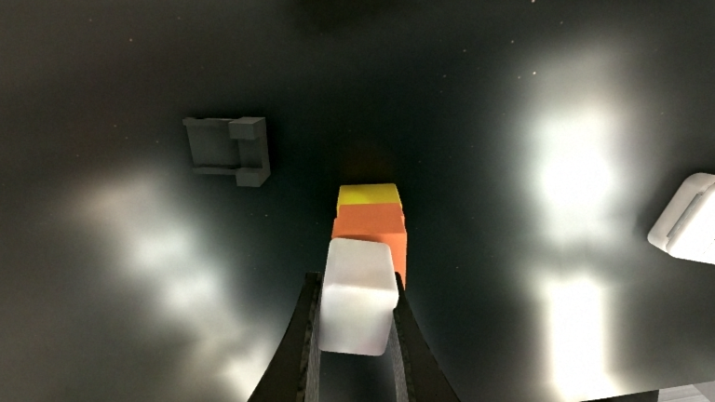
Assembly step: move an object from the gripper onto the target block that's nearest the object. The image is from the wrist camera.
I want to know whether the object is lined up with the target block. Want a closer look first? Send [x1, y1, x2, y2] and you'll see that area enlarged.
[260, 180, 440, 360]
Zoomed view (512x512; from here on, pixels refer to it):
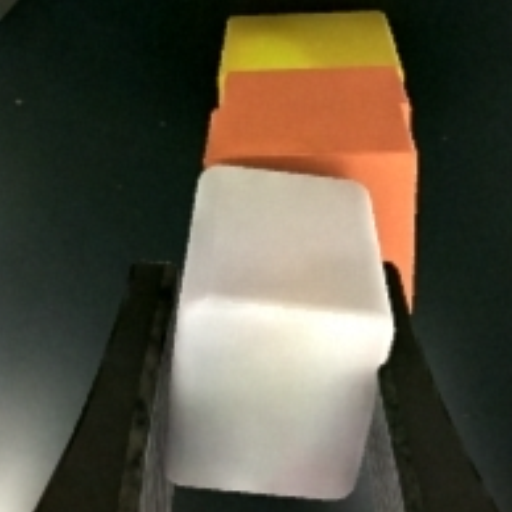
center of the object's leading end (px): [273, 255]
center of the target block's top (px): [312, 246]
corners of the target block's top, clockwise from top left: [202, 156], [418, 149], [412, 328], [217, 333]
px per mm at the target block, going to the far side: 5.0
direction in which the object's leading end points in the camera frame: [0.00, -0.41, 0.91]
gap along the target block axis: 2.4 mm
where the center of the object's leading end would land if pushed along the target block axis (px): [273, 245]
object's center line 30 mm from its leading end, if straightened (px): [269, 401]
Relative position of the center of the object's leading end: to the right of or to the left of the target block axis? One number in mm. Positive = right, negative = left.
-6.4
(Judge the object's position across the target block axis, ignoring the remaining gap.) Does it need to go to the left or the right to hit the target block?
right
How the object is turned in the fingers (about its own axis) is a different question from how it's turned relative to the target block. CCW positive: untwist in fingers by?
+9°
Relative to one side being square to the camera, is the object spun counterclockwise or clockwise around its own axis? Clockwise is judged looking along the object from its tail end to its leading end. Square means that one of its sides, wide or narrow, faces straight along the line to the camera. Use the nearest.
clockwise
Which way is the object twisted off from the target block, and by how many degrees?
Clockwise, 10°
